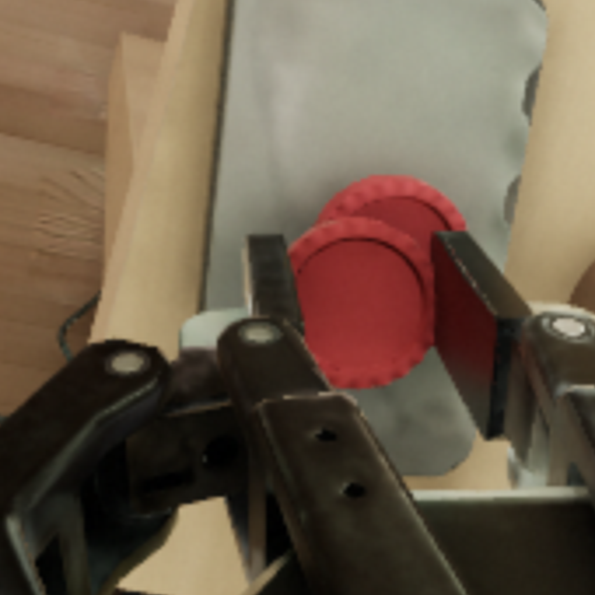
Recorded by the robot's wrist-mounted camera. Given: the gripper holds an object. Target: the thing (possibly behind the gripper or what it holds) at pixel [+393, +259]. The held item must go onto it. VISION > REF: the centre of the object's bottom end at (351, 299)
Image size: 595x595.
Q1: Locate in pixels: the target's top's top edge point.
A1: (398, 180)
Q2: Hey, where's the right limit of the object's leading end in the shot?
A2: (434, 298)
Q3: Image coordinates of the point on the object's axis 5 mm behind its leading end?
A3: (356, 304)
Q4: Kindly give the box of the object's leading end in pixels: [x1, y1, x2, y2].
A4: [269, 217, 434, 381]
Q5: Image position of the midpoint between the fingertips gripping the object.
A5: (353, 274)
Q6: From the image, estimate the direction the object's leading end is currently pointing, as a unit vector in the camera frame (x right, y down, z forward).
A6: [0.00, -0.05, 1.00]
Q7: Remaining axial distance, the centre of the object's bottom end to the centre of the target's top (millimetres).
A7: 5.9 mm
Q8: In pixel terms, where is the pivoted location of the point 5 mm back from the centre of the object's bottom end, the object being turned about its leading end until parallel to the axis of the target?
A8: (358, 310)
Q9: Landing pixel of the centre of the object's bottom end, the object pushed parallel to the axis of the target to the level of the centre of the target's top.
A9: (344, 288)
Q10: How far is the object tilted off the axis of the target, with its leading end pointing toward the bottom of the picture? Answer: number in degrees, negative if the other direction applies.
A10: 11.9
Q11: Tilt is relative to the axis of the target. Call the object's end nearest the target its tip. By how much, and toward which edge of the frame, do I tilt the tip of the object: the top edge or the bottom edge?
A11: 11.9° toward the top edge
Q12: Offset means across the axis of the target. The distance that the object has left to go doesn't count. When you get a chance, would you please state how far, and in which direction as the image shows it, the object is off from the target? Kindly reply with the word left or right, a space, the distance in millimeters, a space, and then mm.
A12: left 9.7 mm
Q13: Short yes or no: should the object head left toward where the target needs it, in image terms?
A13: No
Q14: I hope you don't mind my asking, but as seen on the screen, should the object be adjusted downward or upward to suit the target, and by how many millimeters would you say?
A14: Upward, 5.9 mm
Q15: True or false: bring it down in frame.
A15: False
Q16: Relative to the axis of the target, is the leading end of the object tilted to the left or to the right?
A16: Right
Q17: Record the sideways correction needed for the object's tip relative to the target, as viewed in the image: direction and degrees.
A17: Left, 5.0°
